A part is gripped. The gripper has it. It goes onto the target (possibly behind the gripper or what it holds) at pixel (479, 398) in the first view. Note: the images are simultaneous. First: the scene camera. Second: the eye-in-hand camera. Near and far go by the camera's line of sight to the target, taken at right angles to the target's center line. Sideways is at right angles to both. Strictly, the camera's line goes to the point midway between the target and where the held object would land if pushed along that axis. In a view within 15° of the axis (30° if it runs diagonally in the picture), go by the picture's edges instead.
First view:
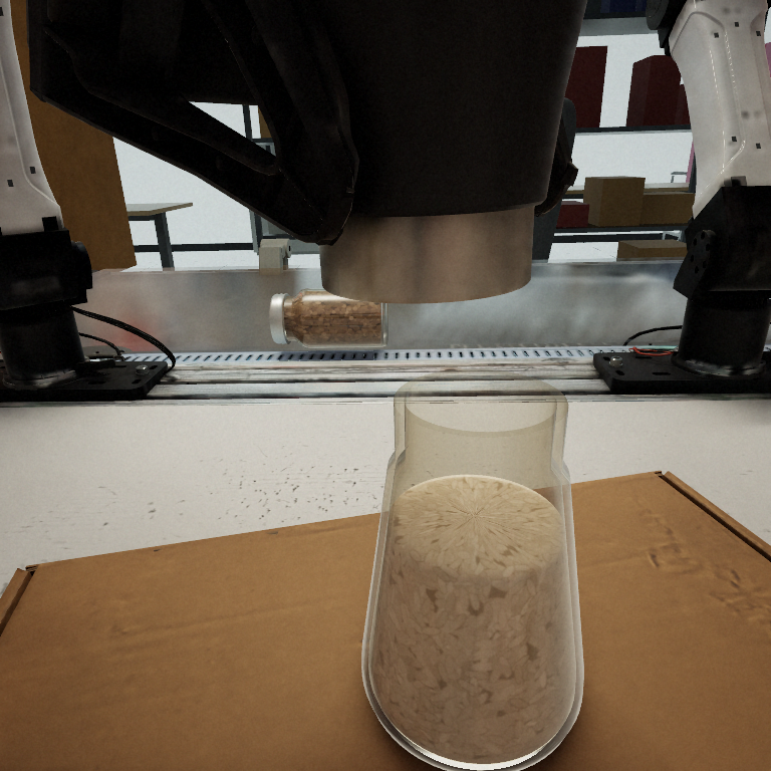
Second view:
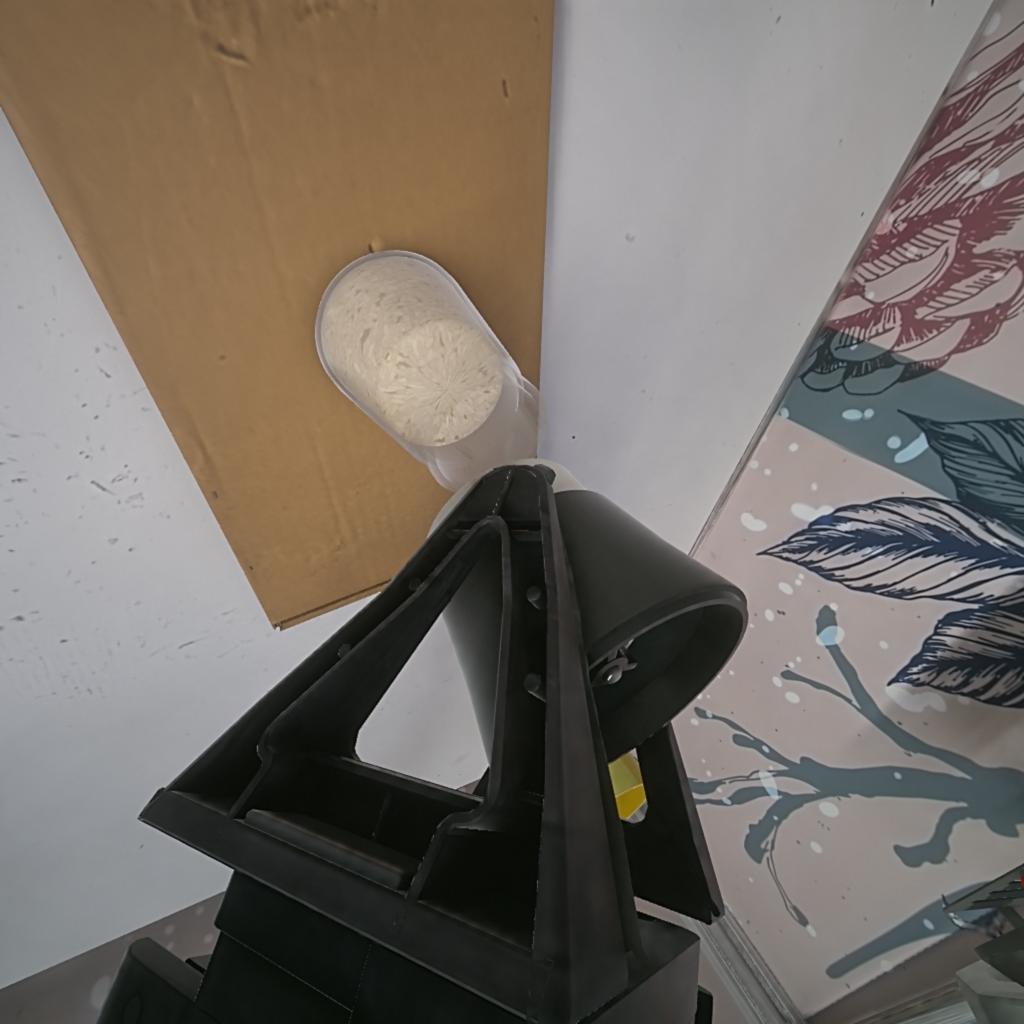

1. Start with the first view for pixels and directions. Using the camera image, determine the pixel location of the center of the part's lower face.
(424, 279)
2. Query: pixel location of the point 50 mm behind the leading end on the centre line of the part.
(420, 24)
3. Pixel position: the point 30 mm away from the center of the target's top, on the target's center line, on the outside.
(483, 269)
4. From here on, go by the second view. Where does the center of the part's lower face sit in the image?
(505, 530)
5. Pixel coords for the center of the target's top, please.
(490, 439)
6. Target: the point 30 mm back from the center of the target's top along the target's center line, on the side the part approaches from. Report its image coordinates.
(542, 497)
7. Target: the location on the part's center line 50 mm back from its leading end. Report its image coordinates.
(616, 680)
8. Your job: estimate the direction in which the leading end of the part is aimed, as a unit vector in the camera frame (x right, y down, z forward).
[-0.48, -0.61, 0.64]
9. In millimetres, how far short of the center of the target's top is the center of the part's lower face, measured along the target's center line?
26.7 mm
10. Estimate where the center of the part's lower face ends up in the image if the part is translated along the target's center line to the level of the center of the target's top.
(463, 476)
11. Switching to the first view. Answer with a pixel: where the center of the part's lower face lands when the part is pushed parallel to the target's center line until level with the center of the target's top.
(425, 388)
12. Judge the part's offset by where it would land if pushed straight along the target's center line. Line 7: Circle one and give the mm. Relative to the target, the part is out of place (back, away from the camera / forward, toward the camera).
Back, away from the camera, 5.6 mm
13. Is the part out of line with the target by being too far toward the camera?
No
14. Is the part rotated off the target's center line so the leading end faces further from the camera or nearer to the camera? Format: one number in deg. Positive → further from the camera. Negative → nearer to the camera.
0
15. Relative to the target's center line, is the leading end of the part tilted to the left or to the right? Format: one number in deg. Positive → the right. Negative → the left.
1
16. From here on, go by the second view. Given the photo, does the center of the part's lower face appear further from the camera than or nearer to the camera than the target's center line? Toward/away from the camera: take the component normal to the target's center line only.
further
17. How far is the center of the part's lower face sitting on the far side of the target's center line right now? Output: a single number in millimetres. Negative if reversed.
4.5
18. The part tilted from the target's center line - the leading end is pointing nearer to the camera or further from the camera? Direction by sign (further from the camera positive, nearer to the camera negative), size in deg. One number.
-1
